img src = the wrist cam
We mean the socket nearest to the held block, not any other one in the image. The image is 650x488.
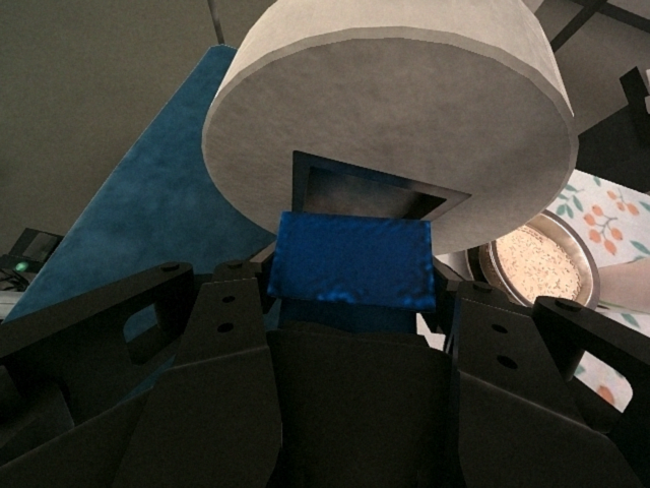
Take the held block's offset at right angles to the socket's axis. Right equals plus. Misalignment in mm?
-2.8 mm

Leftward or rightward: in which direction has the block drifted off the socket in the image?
Leftward

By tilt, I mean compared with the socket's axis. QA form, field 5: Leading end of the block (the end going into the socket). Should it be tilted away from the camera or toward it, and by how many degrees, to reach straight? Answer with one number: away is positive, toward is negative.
2°

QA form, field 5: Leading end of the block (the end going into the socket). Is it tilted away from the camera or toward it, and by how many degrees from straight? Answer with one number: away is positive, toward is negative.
-2°

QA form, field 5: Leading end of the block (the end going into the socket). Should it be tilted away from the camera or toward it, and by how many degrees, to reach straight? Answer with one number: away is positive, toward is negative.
2°

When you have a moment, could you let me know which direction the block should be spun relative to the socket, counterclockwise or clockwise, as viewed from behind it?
Clockwise

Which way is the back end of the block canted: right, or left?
It's canted right.

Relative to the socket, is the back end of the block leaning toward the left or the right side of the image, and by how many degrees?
Toward the right side, 3 degrees
